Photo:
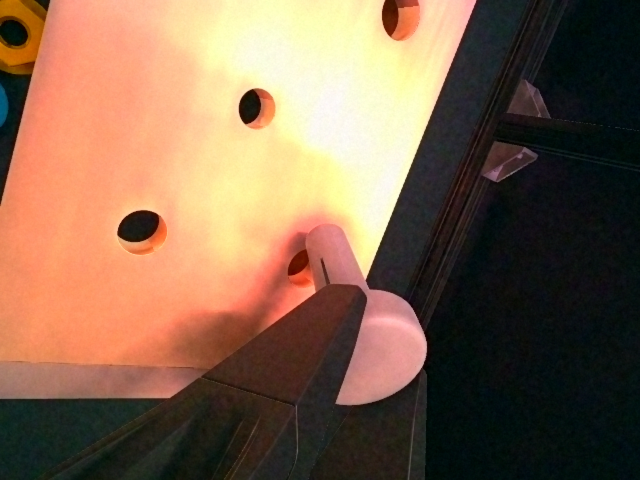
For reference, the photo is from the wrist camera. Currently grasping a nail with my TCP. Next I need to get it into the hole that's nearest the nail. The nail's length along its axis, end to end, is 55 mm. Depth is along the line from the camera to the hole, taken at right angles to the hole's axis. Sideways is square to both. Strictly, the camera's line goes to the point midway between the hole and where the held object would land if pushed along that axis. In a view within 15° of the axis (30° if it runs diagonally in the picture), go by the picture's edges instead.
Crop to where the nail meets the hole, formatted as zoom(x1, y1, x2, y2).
zoom(220, 120, 420, 320)
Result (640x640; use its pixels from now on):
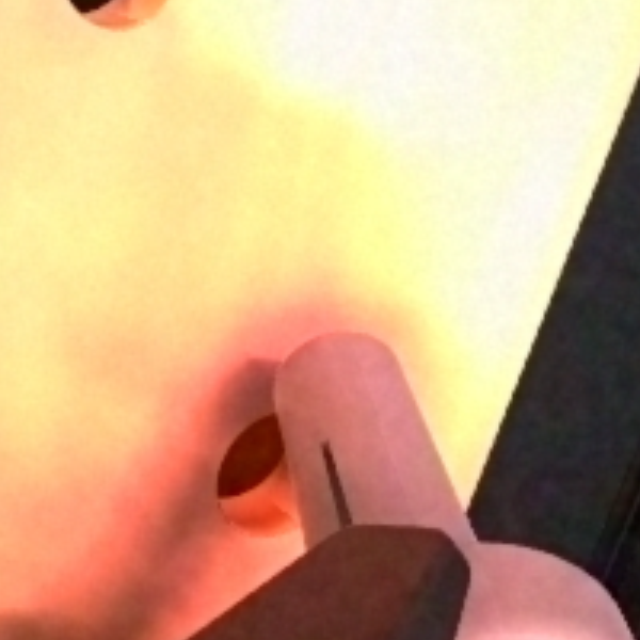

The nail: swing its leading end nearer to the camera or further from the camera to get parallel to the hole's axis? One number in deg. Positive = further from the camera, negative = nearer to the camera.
-6

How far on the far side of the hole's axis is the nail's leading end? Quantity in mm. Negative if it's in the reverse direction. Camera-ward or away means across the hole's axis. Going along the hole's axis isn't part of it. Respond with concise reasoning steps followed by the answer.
Leading end at (337, 384), hole at (278, 475)
Gap along the axis ≈ 11.1 mm
Pushed straight in, it lands at (288, 352)
Its miss has a component of 63.9 px nearer to the camera
Scale that way ≈ 7.01 px/mm
Offset = 63.9 / 7.01 = 9.1 mm
Final answer: -9.1

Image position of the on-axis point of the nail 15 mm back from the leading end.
(365, 470)

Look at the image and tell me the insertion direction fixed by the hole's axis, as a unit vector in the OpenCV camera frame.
[-0.50, -0.33, 0.80]

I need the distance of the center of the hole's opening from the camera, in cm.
17.2 cm

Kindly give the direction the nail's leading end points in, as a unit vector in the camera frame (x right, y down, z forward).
[-0.17, -0.57, 0.81]

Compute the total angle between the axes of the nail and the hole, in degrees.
23
